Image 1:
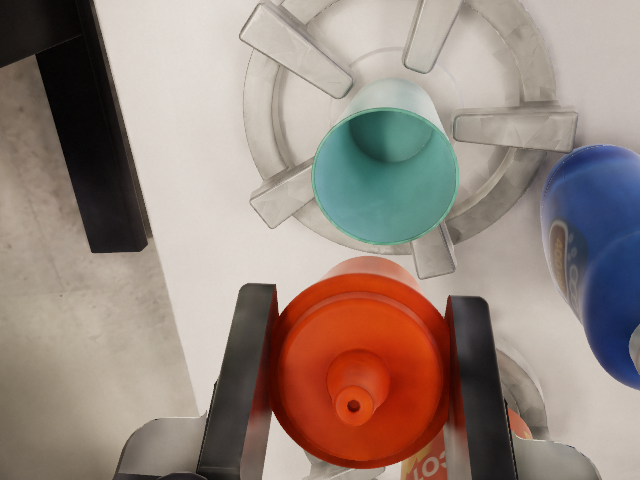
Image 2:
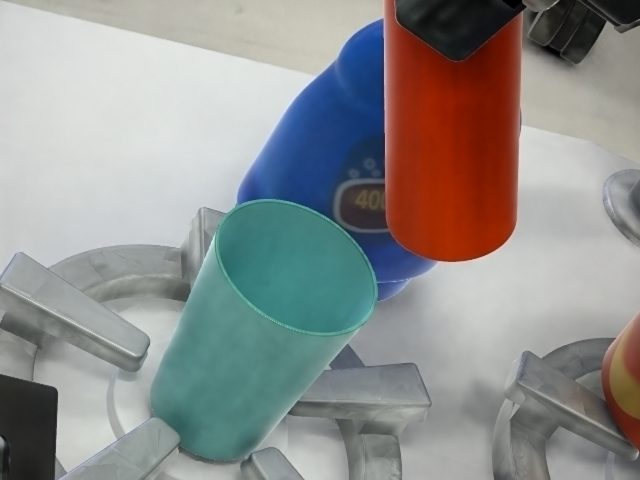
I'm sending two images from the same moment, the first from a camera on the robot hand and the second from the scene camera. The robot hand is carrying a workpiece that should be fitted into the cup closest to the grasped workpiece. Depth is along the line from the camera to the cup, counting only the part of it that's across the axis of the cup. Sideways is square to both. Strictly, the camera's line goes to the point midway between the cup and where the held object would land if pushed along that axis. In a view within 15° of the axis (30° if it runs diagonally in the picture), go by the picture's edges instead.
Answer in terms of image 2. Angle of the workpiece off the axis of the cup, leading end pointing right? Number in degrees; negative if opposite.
24

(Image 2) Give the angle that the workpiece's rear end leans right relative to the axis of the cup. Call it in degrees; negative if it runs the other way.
-24
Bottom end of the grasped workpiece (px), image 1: (368, 313)
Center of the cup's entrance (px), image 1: (384, 179)
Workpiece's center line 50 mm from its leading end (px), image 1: (364, 339)
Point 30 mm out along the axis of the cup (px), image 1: (380, 217)
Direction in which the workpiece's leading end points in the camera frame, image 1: [0.09, -0.01, 1.00]
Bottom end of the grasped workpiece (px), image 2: (451, 218)
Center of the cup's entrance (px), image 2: (297, 265)
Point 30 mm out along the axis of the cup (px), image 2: (341, 193)
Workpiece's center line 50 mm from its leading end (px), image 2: (452, 73)
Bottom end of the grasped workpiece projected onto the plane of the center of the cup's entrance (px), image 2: (396, 301)
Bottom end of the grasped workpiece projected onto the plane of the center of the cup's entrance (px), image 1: (374, 259)
